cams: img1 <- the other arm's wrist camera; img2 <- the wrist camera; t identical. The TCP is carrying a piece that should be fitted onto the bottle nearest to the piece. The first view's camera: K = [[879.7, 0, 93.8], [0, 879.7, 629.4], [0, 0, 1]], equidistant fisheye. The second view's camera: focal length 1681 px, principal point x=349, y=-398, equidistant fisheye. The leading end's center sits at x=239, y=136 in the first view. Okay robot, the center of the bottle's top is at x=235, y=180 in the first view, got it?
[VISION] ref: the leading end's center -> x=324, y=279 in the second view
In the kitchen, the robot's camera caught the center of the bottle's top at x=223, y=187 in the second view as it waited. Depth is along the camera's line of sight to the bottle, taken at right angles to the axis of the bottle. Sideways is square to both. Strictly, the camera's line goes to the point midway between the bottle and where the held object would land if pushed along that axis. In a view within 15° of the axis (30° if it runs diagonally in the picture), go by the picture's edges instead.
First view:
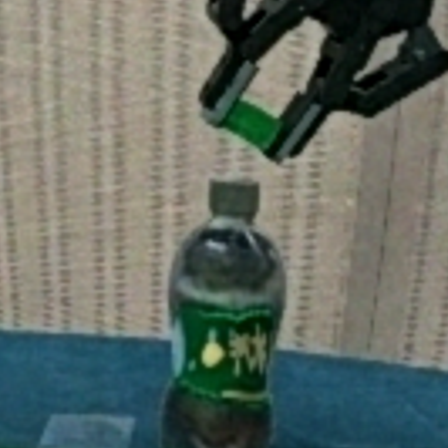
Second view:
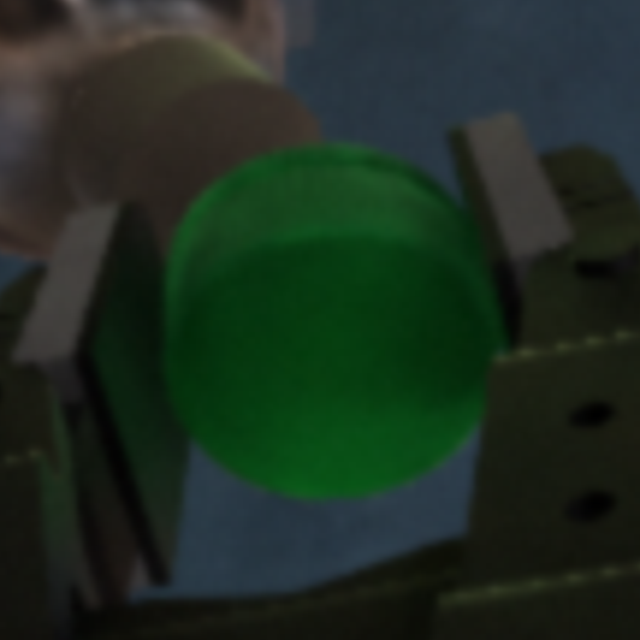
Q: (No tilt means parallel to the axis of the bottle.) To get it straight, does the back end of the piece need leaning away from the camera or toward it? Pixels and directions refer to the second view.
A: Away from the camera

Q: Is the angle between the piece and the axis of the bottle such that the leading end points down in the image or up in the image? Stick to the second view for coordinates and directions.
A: up

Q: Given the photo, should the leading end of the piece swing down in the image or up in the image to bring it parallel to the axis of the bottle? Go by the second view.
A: down
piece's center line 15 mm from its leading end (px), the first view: x=254, y=112
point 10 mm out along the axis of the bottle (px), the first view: x=236, y=161
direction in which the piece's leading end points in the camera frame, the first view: [-0.46, 0.71, 0.53]
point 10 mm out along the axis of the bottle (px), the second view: x=266, y=224
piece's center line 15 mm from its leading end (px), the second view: x=332, y=361
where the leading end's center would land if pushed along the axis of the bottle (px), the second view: x=220, y=189
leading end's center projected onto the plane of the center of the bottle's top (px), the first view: x=236, y=180

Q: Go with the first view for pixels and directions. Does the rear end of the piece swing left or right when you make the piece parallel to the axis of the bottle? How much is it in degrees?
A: left, 26 deg
